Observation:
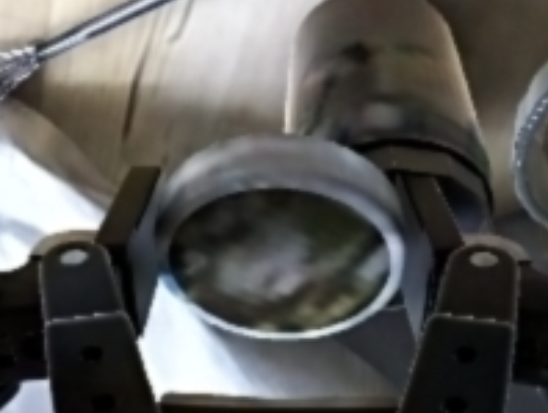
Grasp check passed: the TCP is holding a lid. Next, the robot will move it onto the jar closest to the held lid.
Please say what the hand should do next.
Shift the lid 25.5 mm right and 10.7 mm away from the camera. Then push it straight on.
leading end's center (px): x=280, y=228
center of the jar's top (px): x=393, y=247
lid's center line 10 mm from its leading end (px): x=278, y=262
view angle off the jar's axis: 47.3 degrees
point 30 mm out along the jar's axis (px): x=403, y=352
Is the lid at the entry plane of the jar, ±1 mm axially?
no
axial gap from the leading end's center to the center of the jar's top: 3.4 mm
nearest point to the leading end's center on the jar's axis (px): x=394, y=257
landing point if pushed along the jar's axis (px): x=281, y=217
